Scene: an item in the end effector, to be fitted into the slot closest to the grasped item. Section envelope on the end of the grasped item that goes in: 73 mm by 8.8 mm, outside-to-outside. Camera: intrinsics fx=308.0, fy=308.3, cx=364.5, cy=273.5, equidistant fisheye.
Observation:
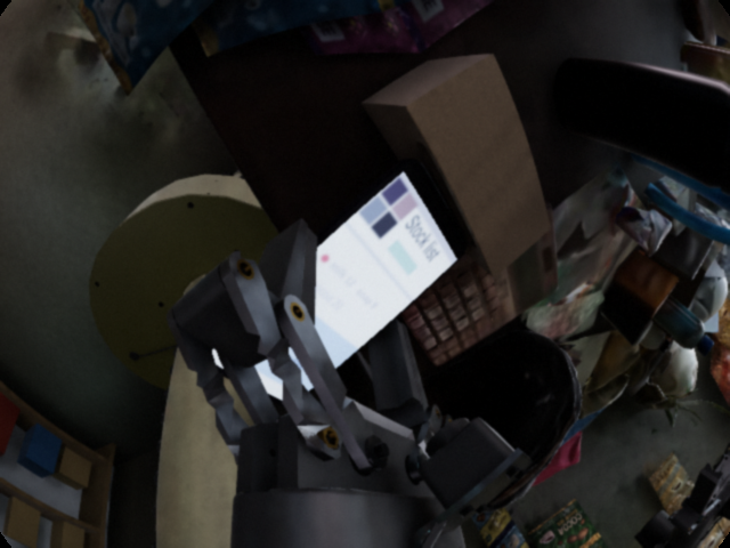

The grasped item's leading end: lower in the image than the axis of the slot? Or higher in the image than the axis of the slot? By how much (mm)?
0.0 mm
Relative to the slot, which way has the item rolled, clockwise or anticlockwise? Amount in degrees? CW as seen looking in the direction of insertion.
Anticlockwise, 0.4°
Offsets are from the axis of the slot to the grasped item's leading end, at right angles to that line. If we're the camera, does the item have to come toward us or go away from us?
toward us
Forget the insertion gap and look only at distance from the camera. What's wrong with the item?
Too far from the camera.
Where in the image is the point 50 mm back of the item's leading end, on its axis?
[377, 264]
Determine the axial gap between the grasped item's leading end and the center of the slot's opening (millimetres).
2.1 mm
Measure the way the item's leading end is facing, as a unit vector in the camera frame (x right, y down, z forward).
[0.74, -0.67, -0.01]
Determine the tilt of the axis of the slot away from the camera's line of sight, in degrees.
74.7°
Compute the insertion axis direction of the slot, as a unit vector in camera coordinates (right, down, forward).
[0.79, -0.61, -0.10]
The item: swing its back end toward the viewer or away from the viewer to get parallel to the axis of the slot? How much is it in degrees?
Away, 5.0°
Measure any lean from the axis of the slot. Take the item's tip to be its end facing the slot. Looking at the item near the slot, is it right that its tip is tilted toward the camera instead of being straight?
No
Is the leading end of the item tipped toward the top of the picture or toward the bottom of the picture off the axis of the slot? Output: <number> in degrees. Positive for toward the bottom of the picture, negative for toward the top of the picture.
-4.3
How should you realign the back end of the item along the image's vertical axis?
Tilt it up
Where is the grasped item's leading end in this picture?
[444, 204]
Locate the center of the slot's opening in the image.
[450, 199]
